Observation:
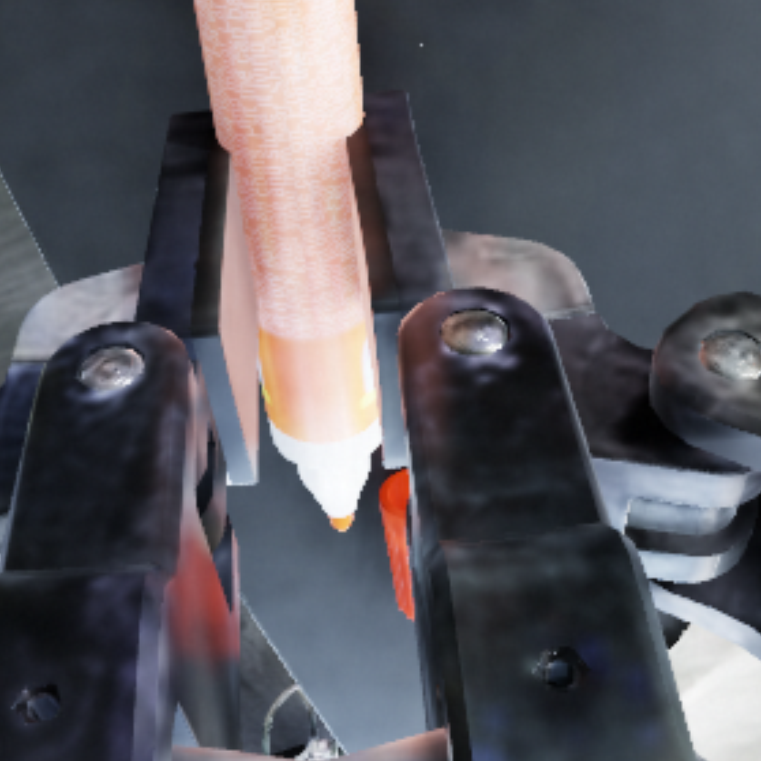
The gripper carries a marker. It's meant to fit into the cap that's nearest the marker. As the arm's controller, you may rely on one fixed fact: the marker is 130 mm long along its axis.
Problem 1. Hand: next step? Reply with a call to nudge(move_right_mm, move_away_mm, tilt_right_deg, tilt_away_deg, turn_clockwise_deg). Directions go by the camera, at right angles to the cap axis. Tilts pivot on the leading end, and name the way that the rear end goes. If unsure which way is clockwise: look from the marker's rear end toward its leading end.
nudge(13.2, 12.4, -1, 14, 0)
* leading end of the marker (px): [342, 529]
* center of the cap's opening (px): [420, 491]
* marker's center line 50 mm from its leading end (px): [311, 292]
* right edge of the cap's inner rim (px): [454, 487]
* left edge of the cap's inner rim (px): [387, 495]
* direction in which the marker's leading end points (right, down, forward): [0.09, 0.85, 0.53]
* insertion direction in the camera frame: [0.10, 0.95, 0.31]
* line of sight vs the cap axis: 51 degrees
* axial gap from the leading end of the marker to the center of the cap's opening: 3.9 mm
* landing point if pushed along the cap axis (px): [345, 547]
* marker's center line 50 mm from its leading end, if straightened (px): [305, 242]
